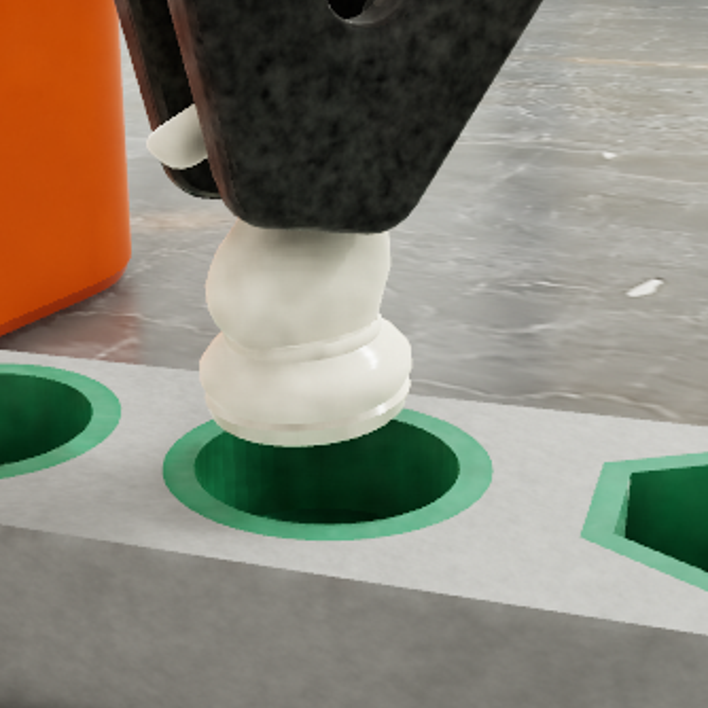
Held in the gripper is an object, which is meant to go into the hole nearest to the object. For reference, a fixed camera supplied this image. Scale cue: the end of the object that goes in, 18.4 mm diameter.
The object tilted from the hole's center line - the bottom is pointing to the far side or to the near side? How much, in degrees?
Far side, 1°
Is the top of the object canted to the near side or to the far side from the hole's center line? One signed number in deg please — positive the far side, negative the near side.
-1
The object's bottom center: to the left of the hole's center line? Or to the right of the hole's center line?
Left
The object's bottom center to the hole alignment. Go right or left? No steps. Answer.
Right
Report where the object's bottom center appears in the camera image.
[307, 406]
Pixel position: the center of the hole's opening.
[325, 463]
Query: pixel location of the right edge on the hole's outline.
[459, 463]
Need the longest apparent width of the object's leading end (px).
202 px
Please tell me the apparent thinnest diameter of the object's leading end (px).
82 px
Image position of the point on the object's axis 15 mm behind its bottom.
[296, 243]
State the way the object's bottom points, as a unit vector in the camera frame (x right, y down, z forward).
[0.12, 0.89, 0.45]
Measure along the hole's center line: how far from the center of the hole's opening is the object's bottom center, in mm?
5.6 mm
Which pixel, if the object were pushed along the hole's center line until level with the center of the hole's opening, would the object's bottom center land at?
[307, 463]
